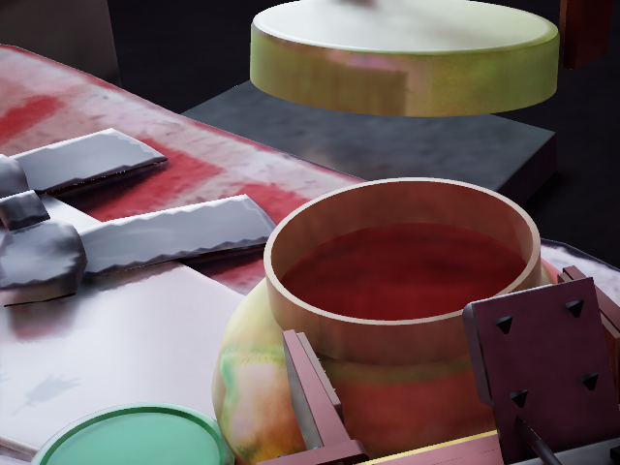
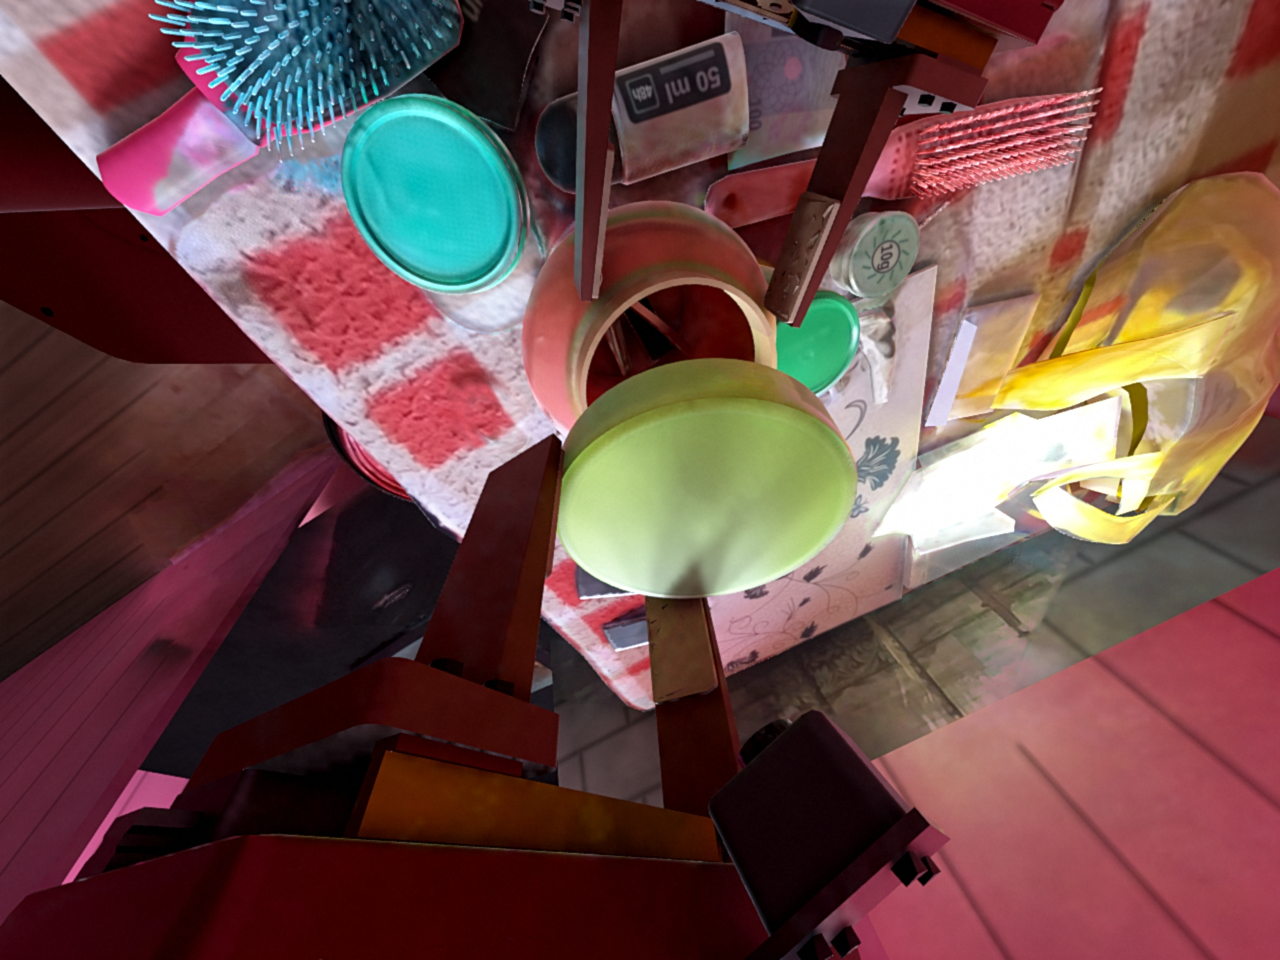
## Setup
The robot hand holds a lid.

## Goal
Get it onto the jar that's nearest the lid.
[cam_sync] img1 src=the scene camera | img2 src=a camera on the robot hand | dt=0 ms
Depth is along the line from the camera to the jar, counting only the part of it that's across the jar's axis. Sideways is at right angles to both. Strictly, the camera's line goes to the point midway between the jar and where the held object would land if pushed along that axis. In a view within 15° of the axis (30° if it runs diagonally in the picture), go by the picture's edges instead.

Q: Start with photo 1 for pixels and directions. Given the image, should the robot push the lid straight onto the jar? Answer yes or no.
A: No. Tilt the lid's tail end 6.3° left and 13.1° to the near side, pivoting on its leading end. Move the lid 3.8 mm left and 14.6 mm to the near side. Then slide it straight on.
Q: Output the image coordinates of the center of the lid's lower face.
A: (402, 79)
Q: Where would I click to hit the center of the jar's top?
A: (401, 245)
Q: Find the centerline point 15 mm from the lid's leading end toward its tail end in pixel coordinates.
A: (404, 25)
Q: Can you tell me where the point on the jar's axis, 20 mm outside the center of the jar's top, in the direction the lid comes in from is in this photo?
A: (396, 184)
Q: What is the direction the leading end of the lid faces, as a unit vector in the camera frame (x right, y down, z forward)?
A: [-0.02, 0.95, 0.31]
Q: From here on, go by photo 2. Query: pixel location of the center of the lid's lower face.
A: (695, 483)
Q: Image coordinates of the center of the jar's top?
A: (682, 389)
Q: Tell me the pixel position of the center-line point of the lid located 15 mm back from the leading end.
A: (702, 521)
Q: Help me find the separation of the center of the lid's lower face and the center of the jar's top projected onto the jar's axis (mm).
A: 44.7 mm
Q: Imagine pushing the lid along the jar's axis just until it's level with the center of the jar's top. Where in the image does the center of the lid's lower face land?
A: (657, 419)
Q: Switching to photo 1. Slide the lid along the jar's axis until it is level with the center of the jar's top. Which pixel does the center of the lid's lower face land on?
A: (412, 218)
